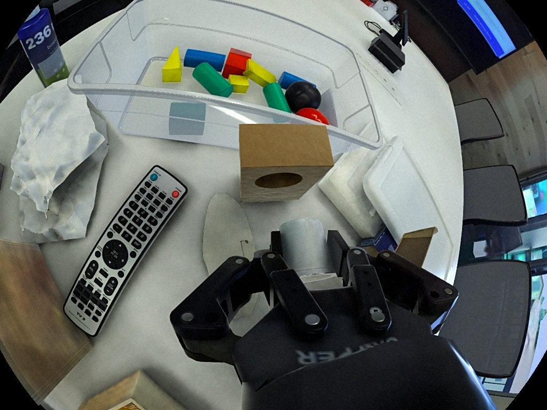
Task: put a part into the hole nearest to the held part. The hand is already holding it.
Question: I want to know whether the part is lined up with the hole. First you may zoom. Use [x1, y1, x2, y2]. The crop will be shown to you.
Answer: [190, 130, 380, 320]
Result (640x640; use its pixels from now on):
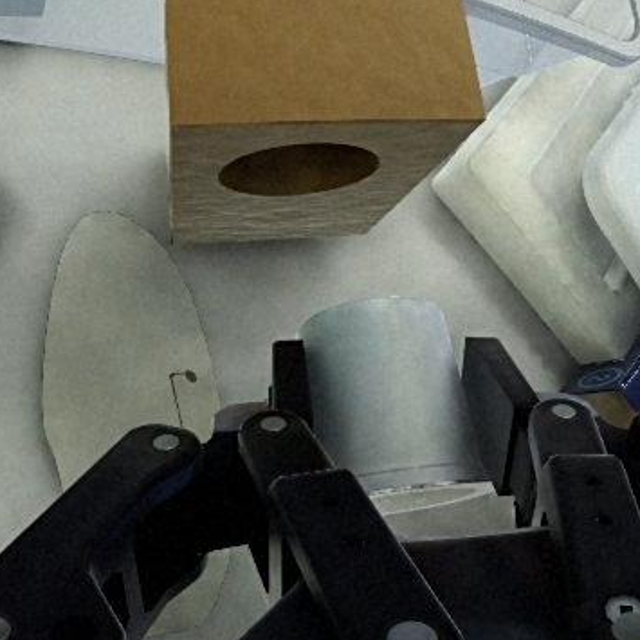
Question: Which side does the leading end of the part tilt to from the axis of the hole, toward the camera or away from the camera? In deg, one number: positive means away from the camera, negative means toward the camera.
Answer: 15
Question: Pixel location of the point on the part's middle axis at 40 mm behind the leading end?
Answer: [391, 484]
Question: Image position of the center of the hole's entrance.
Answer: [299, 172]
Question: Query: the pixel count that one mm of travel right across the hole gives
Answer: 3.8
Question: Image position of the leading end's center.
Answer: [369, 325]
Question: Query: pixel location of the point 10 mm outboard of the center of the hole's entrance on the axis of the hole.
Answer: [302, 208]
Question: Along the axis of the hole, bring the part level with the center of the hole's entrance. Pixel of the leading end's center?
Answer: [350, 164]
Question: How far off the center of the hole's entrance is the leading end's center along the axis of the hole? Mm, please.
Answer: 41.9 mm
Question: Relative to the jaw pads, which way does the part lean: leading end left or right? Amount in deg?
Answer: Left, 4°
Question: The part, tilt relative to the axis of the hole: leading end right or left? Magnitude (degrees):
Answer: Left, 2°
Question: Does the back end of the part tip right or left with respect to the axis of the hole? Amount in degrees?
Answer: Right, 2°
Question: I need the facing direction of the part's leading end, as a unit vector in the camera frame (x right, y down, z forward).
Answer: [-0.09, -0.89, 0.45]
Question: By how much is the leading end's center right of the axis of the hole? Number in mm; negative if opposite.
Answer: 13.6
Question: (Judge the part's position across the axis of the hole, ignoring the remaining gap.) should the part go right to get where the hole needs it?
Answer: no
